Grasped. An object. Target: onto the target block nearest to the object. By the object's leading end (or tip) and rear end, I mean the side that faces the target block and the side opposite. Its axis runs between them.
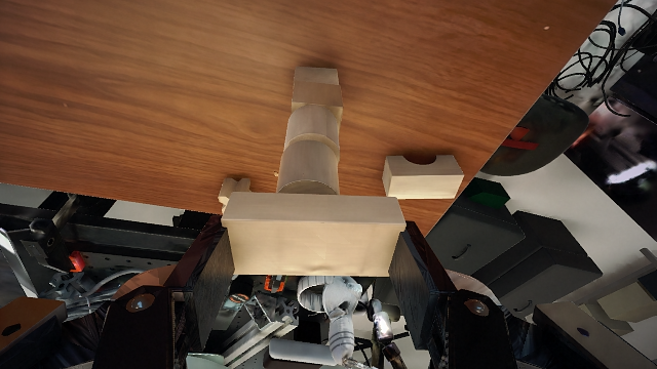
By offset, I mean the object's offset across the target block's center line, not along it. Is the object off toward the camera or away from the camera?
toward the camera

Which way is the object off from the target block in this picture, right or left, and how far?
Right, 2.8 mm

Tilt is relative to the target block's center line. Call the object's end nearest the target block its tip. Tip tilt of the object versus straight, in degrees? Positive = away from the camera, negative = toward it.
+6°

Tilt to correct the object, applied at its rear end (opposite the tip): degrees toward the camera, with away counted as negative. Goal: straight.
-6°

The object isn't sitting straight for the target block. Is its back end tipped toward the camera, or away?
Toward
